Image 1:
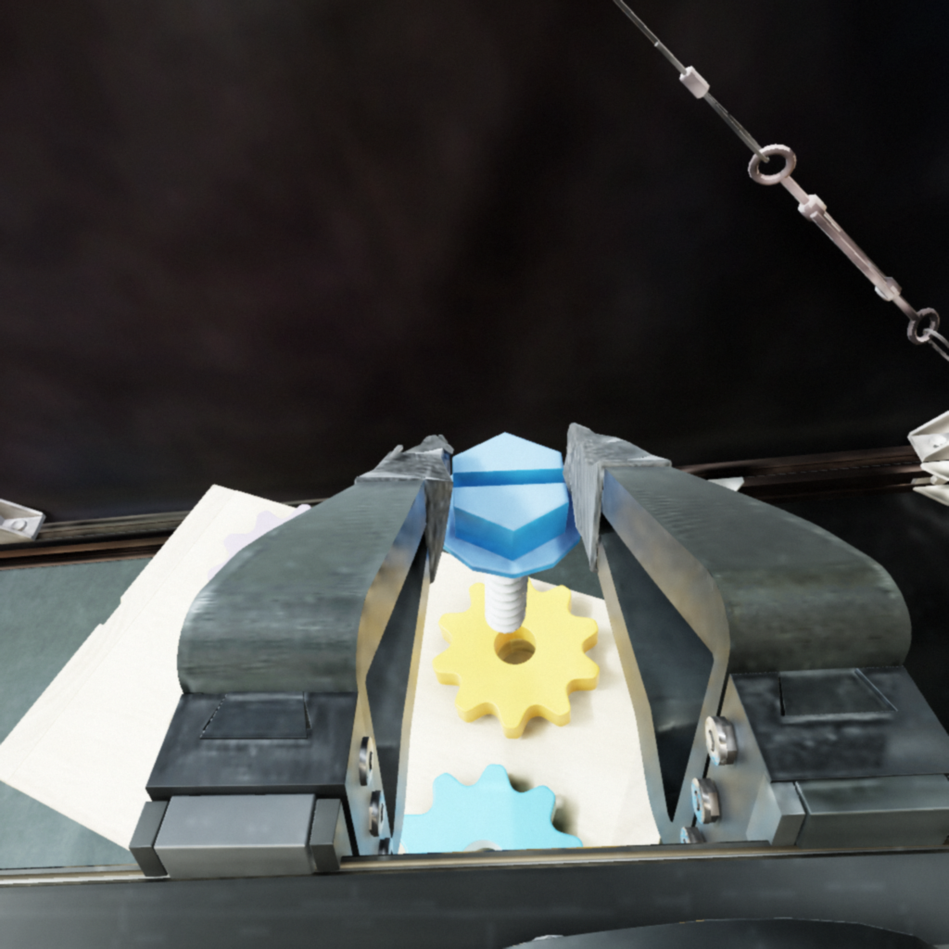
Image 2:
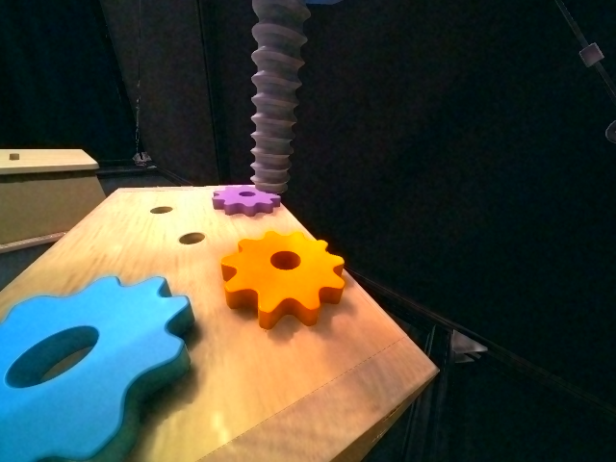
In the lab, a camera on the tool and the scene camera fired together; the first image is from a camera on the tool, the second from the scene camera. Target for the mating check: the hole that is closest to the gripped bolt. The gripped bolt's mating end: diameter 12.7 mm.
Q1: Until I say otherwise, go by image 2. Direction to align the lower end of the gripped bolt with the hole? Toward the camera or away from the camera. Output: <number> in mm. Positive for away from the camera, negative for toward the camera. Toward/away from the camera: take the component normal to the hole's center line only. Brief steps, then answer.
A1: Image 2: lower end at (271,188), hole at (285,259)
Image 1: lower end at (505,615), hole at (515,644)
Let g be the gap along the axis, d the offset away from image 2's camera, and s the offset to the right in image 2
s ≈ -6.2 mm
In image 2 it looks 22.9 mm out along the axis: 0.79 g + 0.62 d + 0.03 s = 22.9
In image 1 it looks -1.4 mm across the axis (right is positive): -0.65 d + 0.76 s = -1.4
Solving: g = 33.2 mm, d = -5.1 mm
So: 5.1

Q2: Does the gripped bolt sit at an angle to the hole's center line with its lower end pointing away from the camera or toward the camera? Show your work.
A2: If it were straight, the gripped bolt would be seen about 74° from end-on
It's seen about 69° from end-on
Its top leans 74 - 69 = 5° toward the camera, so its lower end points away from the camera
So: Away

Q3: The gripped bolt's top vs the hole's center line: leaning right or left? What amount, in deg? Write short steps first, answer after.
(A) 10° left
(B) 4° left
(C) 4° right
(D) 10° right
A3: Lower end at (271,188)
30 mm back along its center line: (280,69)
If it were straight, that would be at (272,69)
The difference has a component of 8.1 px right
At about 4.19 px/mm, that's 8.1 / 4.19 = 1.9 mm
Its top leans asin(1.9 / 30) = 4° that way, so its lower end points left
So: C
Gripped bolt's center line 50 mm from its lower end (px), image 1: (508,503)
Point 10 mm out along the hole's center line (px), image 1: (512,629)
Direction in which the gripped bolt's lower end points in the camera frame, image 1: [0.02, 0.65, 0.76]
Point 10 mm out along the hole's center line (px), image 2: (287,240)
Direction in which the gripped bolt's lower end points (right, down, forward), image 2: [-0.17, 0.83, 0.53]
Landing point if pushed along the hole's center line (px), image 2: (270,267)
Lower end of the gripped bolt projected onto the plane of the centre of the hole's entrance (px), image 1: (514,668)

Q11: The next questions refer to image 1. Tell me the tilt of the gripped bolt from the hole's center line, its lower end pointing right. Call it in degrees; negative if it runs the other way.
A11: -5

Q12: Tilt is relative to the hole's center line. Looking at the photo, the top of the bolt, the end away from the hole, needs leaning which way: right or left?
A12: left
